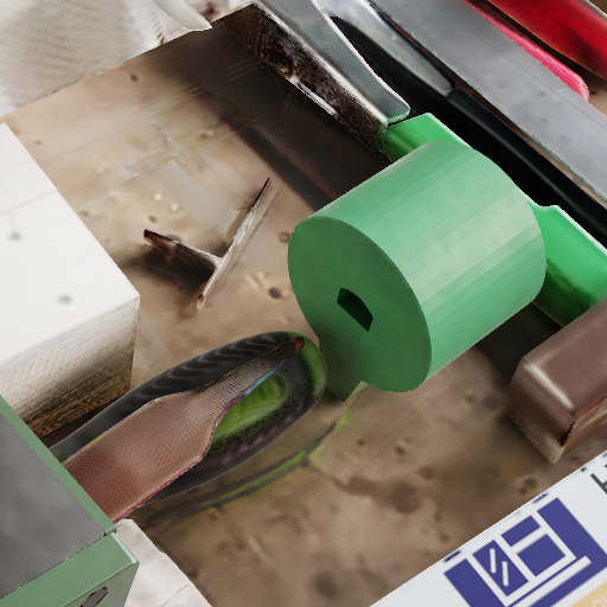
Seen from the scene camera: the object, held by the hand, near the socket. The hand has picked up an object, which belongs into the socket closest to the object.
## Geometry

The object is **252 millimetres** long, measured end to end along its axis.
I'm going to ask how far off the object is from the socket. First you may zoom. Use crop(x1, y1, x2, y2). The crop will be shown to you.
crop(200, 220, 400, 420)
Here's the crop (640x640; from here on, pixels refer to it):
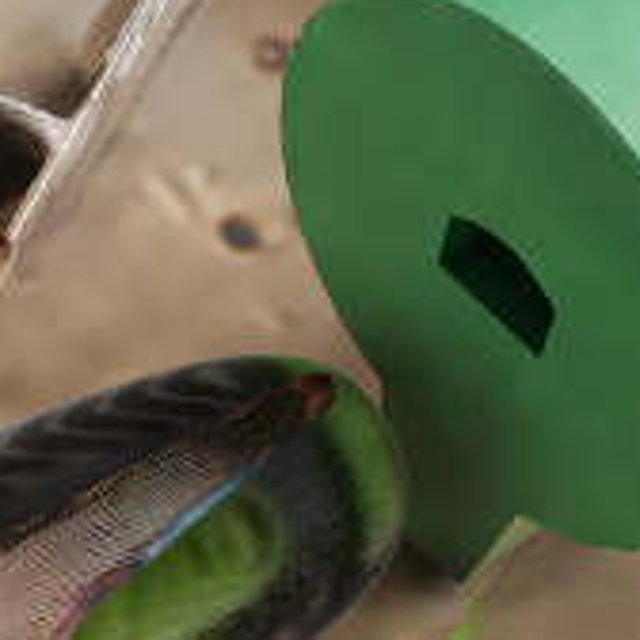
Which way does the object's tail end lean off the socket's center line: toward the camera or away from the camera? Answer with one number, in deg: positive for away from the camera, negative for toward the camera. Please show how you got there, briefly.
Leading end at [327, 383]
30 mm back along its center line: [74, 556]
If it were straight, that would be at [78, 555]
The difference has a component of 4.7 px away from the camera
At about 4.85 px/mm, that's 4.7 / 4.85 = 1.0 mm
Its tail end leans asin(1.0 / 30) = 2° that way, so its leading end points toward the camera
=> 2
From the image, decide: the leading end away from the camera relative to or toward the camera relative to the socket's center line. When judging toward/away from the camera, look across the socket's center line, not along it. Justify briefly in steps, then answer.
Leading end at [327, 383], socket at [498, 278]
Gap along the axis ≈ 18.3 mm
Pushed straight in, it lands at [470, 284]
Its miss has a component of 26.0 px away from the camera
Scale that way ≈ 5.61 px/mm
Offset = 26.0 / 5.61 = 4.6 mm
=> away
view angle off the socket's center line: 59 degrees
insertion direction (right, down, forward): [0.72, -0.49, 0.49]
